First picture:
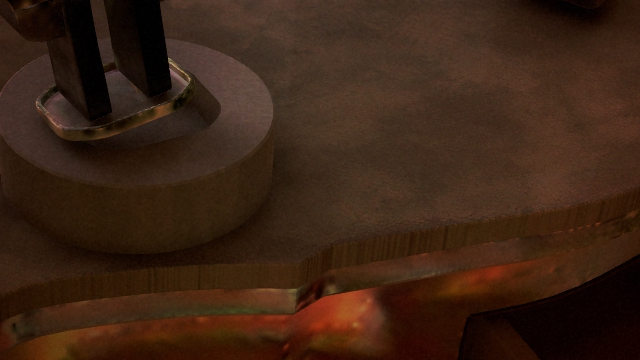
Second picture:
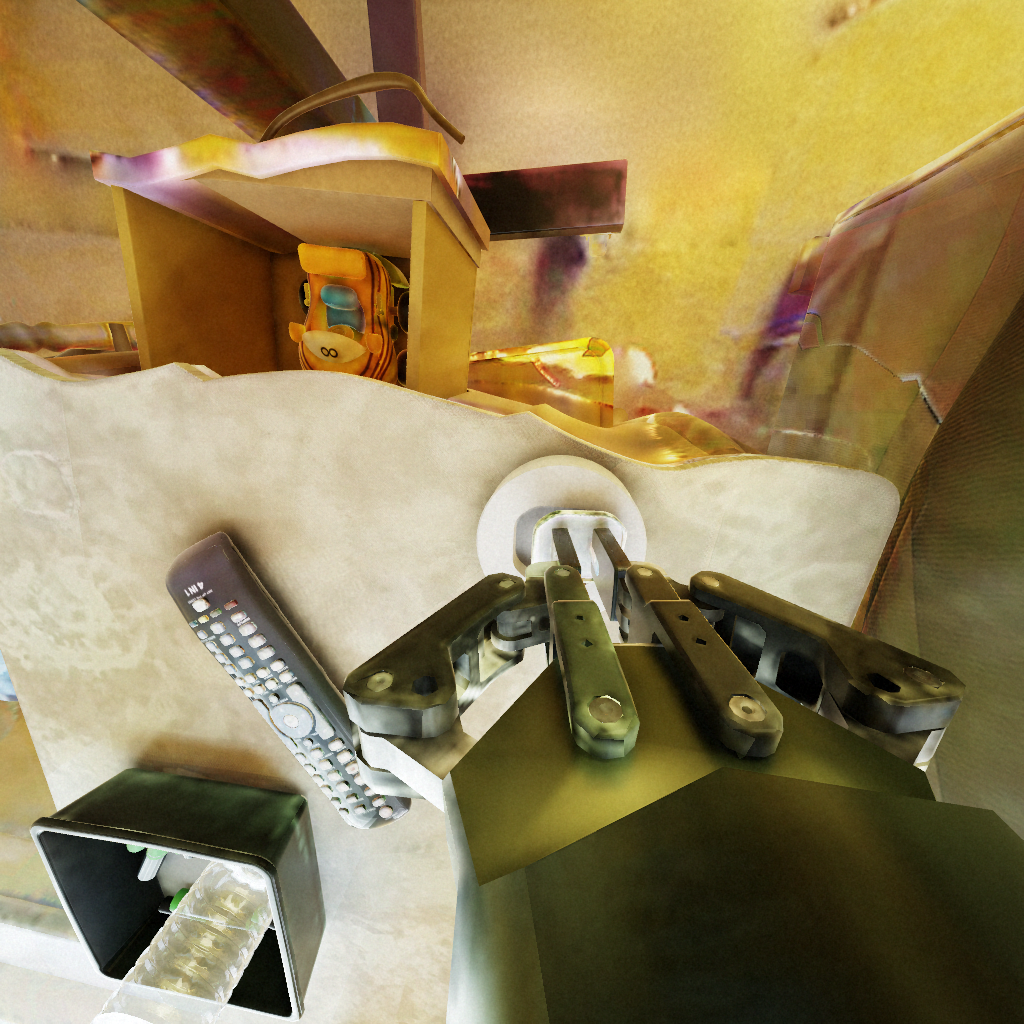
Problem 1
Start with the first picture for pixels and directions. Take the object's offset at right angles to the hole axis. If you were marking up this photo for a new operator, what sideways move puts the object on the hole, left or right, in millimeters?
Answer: Right, 5.5 mm

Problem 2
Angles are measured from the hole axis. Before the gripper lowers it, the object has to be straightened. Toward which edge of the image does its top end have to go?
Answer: Right

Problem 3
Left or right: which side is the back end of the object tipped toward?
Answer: Left

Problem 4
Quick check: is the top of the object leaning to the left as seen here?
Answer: Yes.

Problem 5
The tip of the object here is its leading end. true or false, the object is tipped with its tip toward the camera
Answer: true

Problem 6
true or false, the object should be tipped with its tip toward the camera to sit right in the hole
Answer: false

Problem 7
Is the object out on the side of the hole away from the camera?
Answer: No
